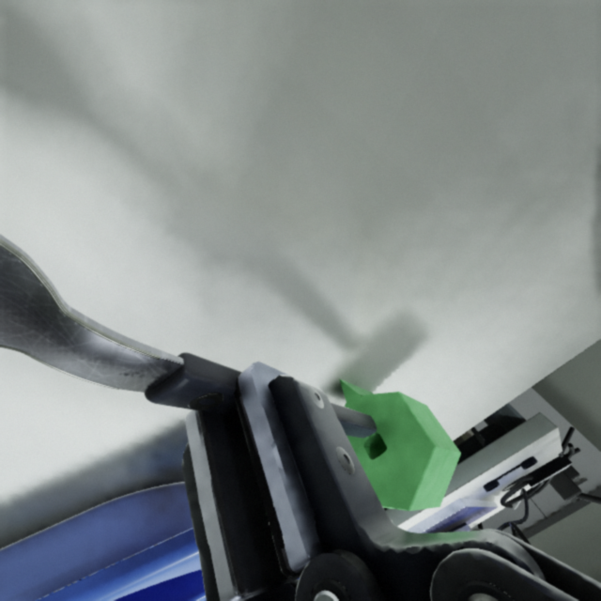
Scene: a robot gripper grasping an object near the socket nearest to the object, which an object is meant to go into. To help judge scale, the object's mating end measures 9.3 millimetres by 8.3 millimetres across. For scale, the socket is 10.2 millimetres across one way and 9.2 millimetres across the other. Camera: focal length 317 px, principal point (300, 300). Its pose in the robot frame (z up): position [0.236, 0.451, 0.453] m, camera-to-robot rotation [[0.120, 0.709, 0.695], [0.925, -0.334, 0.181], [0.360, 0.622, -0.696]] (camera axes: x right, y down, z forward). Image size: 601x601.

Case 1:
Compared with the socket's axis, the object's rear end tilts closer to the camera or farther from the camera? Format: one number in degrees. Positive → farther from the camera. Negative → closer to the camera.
-7
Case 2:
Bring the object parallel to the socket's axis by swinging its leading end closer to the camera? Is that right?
yes
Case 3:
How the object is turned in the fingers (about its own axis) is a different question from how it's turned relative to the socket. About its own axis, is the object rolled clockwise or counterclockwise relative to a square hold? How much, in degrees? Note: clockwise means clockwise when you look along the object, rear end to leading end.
clockwise, 7 degrees
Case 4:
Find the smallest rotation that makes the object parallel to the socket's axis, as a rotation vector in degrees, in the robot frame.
[3, -4, 5]
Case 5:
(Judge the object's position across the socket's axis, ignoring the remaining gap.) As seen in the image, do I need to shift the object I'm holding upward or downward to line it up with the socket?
downward
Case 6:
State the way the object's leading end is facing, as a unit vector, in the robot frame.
[0.87, 0.48, -0.09]
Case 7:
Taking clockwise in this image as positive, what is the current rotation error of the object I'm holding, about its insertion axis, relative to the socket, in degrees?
+6°
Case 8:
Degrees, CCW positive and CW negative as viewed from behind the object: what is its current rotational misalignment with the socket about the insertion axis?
-6°
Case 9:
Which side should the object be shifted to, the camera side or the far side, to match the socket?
The camera side, 0.9 mm.
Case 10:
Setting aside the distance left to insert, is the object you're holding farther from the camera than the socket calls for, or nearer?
Farther
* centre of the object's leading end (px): (367, 427)
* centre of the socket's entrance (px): (374, 446)
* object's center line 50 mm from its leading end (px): (316, 413)
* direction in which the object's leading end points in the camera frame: [0.52, 0.40, 0.75]
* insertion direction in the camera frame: [0.62, 0.40, 0.68]
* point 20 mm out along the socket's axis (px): (353, 442)
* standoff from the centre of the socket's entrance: 7.3 mm
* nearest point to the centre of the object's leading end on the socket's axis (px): (367, 444)
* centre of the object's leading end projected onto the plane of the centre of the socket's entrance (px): (375, 429)
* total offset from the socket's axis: 7.5 mm
